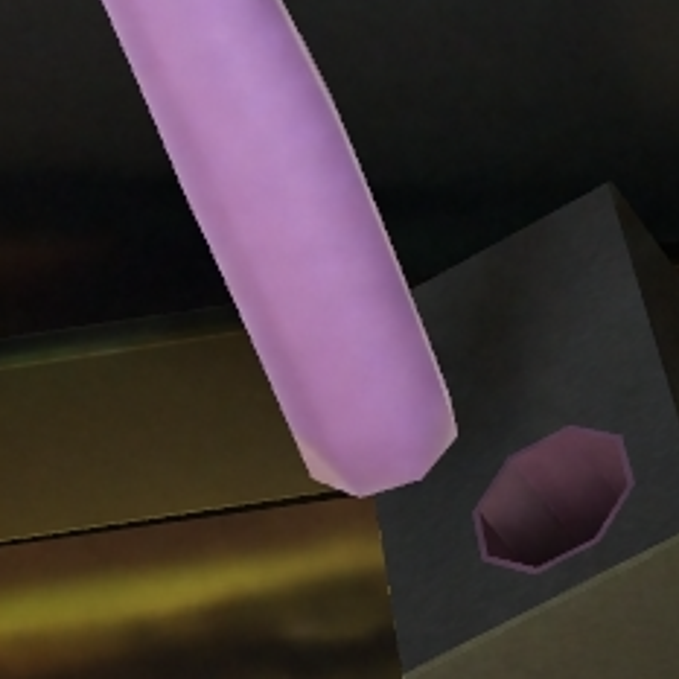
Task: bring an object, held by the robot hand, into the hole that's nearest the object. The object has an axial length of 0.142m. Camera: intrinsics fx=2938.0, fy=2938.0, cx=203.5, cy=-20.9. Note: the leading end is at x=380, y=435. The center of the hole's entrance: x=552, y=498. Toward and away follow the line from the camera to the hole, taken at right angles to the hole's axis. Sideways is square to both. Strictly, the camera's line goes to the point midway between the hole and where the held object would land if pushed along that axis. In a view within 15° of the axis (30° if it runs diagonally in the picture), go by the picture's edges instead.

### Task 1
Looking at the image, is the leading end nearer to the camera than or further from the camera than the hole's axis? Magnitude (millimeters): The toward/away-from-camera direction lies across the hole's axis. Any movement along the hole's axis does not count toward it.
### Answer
Further, 4.6 mm

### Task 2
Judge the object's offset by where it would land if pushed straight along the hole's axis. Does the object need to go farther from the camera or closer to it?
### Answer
Closer to the camera, by 4.6 mm.
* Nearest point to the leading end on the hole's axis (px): x=476, y=403
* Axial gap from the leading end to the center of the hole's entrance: 12.1 mm
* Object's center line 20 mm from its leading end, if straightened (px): x=244, y=271
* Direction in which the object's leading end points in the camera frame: [0.31, 0.76, 0.57]
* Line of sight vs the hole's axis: 50°

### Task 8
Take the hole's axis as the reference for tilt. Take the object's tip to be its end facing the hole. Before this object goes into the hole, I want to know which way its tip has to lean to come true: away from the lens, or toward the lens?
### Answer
Toward the lens

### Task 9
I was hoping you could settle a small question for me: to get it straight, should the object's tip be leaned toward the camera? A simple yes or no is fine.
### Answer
Yes
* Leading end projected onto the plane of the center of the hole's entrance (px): x=458, y=528

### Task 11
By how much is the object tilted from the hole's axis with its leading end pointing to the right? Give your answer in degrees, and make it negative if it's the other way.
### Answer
-13

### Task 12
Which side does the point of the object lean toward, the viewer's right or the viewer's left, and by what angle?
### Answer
The viewer's left, 13°
